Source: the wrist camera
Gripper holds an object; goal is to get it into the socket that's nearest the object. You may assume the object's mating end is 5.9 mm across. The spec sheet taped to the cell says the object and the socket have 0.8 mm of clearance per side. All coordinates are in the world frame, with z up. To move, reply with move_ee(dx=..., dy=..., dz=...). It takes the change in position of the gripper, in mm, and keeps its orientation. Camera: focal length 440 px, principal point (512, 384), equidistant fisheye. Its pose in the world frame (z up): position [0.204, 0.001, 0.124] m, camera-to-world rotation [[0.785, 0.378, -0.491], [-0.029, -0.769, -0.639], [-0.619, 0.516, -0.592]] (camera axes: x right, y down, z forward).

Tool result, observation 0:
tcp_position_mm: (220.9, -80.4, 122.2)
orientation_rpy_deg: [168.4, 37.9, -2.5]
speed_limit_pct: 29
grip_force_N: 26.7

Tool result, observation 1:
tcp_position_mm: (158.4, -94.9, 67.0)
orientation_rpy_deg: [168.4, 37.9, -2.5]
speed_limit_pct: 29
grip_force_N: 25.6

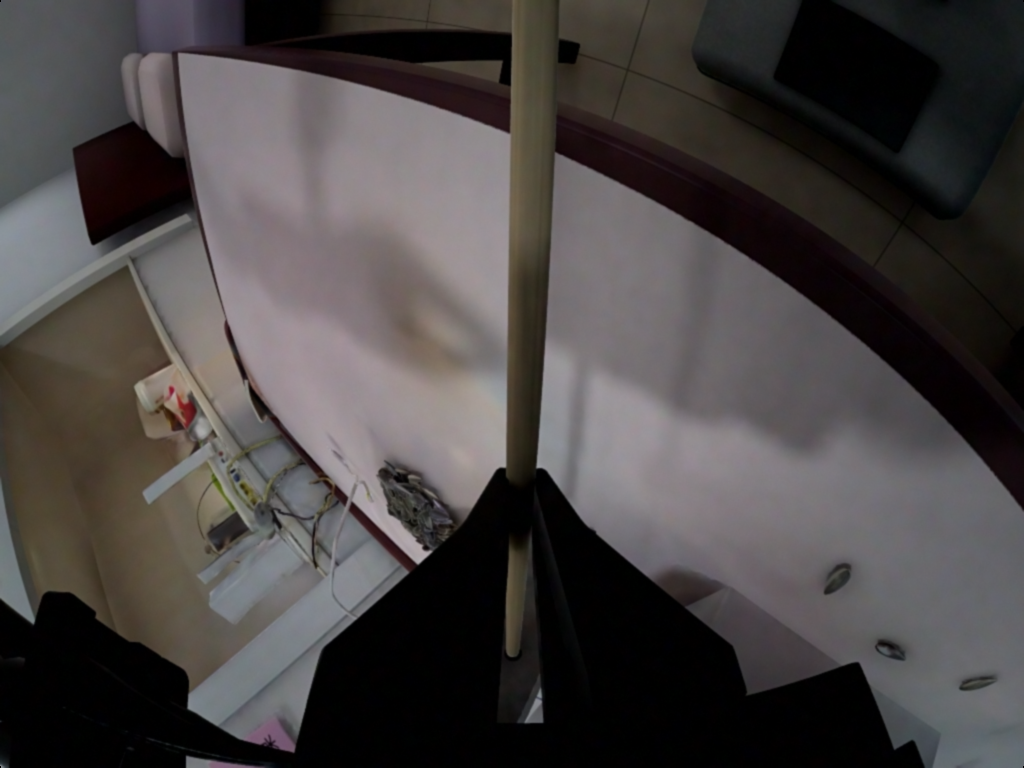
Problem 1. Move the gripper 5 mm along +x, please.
move_ee(dx=5.0, dy=0.0, dz=0.0)
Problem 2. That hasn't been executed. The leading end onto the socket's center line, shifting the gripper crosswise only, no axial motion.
move_ee(dx=-2.3, dy=-0.1, dz=-2.1)
